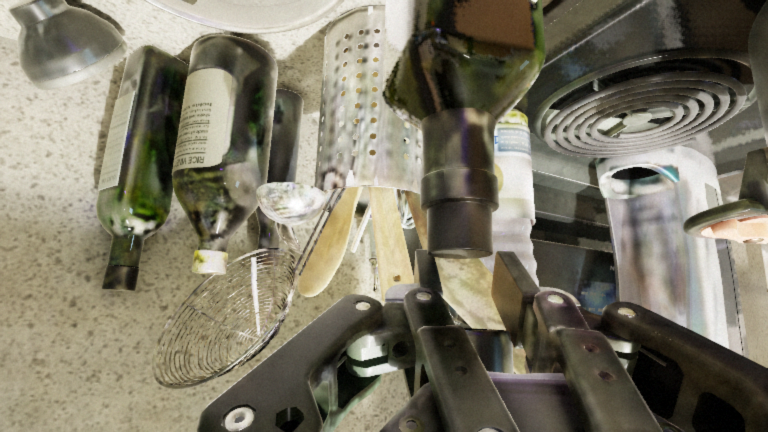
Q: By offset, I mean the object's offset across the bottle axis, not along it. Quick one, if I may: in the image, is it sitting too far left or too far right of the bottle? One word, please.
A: right
